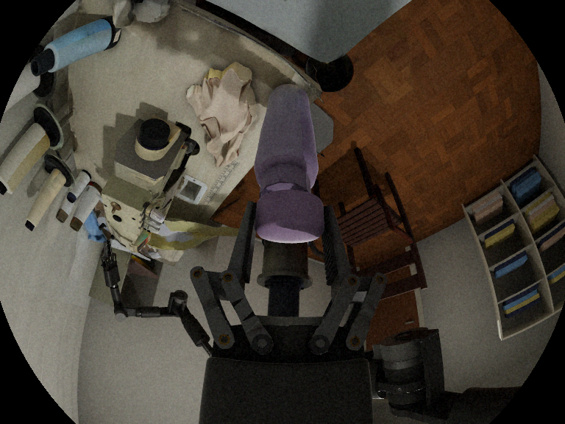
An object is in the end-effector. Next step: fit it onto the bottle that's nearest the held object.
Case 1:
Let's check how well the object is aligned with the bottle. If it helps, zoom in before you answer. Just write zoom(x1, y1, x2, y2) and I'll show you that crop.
zoom(220, 120, 350, 250)
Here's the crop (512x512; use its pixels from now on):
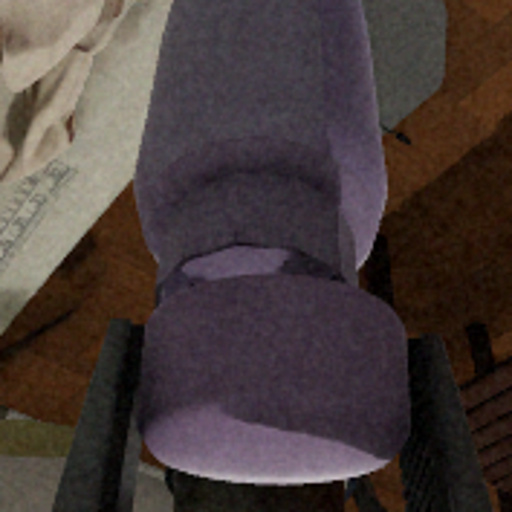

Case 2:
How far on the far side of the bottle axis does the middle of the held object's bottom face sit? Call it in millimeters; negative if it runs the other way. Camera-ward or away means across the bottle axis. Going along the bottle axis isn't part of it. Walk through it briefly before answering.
Leading end at (275, 334), bottle at (255, 314)
Gap along the axis ≈ 16.0 mm
Pushed straight on, it lands at (276, 279)
Its miss has a component of 36.1 px closer to the camera
Scale that way ≈ 2.8 px/mm
Offset = 36.1 / 2.8 = 12.9 mm
=> -12.9

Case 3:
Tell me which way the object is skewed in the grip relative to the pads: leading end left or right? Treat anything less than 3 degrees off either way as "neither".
neither

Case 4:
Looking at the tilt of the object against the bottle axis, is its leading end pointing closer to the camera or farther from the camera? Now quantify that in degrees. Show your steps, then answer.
Leading end at (275, 334)
20 mm back along its center line: (273, 422)
If it were straight, that would be at (273, 412)
The difference has a component of 12.5 px farther from the camera
At about 2.64 px/mm, that's 12.5 / 2.64 = 4.7 mm
Its rear end leans asin(4.7 / 20) = 14° that way, so its leading end points closer to the camera
=> closer, 14 degrees
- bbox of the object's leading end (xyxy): [145, 271, 404, 381]
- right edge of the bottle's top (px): (358, 317)
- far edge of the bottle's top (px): (254, 374)
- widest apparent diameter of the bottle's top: 203 px
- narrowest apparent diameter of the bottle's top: 130 px
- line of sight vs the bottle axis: 50 degrees
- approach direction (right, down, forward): [0.04, -0.80, 0.59]
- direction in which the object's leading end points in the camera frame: [0.03, -0.92, 0.38]
